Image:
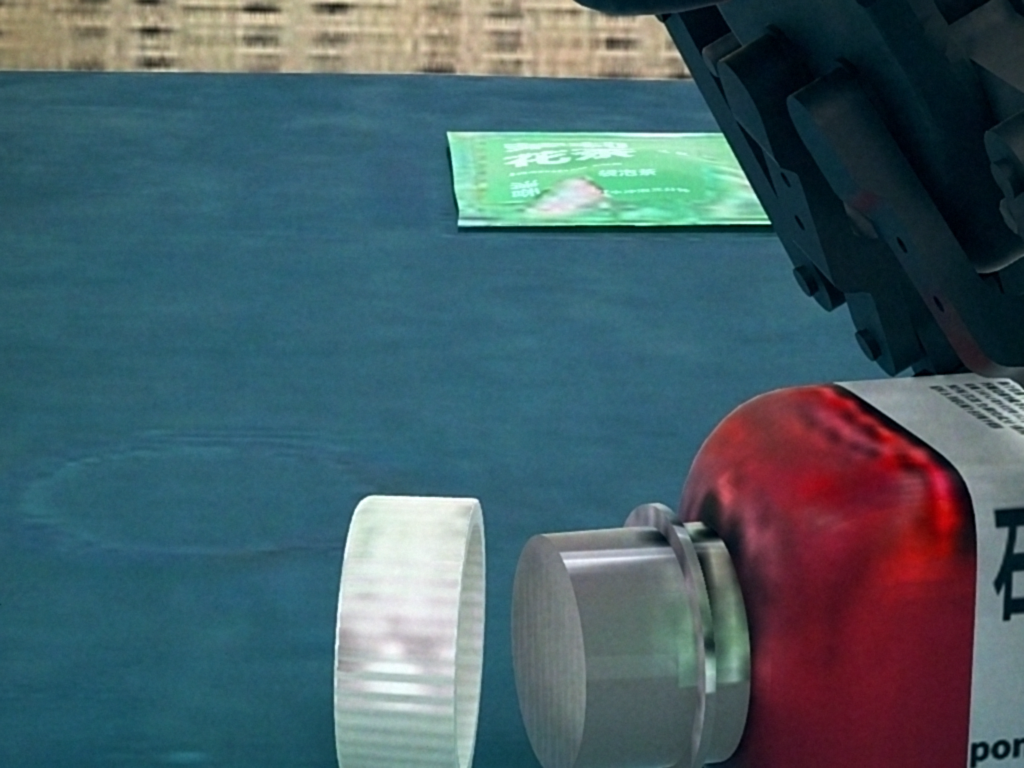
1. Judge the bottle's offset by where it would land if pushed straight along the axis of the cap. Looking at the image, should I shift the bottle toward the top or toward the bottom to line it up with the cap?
Shift it toward the top of the image.
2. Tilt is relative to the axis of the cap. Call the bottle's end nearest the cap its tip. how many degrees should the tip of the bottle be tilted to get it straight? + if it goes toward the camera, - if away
-22°
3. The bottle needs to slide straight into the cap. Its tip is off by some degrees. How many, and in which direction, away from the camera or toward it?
22 degrees, toward the camera.
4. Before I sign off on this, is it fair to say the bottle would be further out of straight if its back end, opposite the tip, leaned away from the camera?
Yes
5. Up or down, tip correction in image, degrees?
Up 8°
